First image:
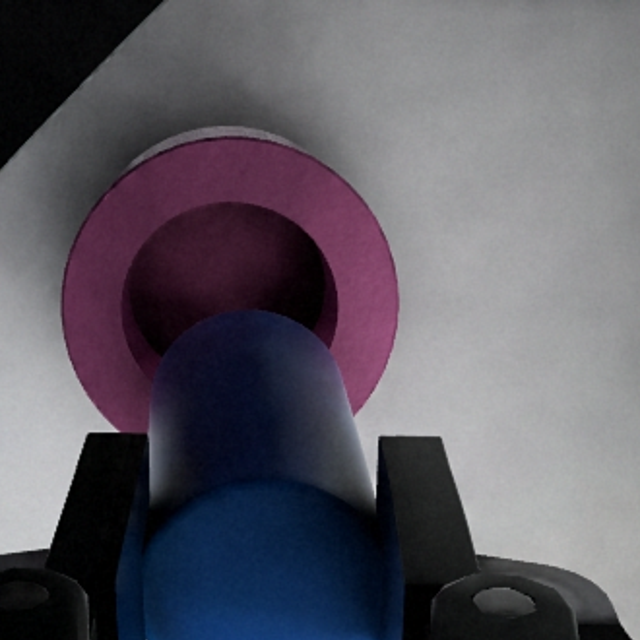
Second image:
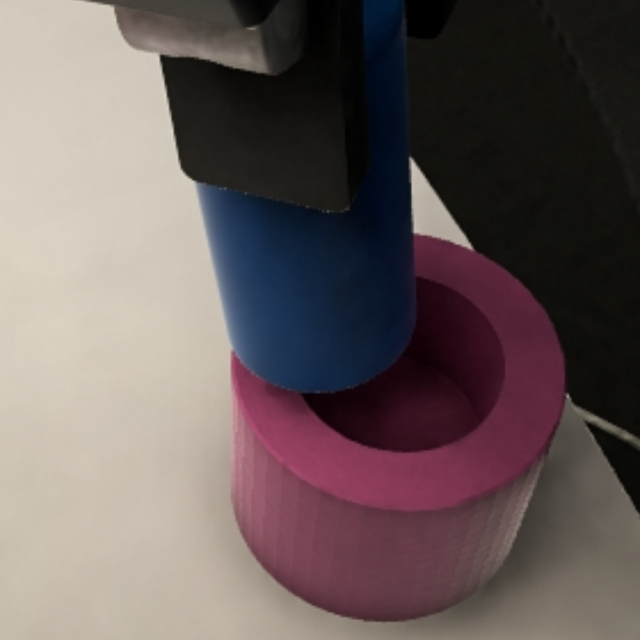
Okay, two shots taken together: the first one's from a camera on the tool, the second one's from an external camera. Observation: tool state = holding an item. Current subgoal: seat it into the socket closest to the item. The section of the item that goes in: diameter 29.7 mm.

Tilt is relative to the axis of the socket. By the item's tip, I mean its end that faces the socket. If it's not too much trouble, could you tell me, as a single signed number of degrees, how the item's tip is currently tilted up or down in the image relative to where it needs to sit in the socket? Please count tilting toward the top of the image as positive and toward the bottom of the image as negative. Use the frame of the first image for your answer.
+8°
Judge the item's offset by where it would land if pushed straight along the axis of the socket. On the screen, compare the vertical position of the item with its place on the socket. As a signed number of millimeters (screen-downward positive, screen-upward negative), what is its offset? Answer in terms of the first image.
+12.4 mm
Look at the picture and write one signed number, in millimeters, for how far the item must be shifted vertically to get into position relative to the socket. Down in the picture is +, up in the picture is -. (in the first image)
-12.4 mm
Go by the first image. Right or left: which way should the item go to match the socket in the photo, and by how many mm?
Left, 2.7 mm
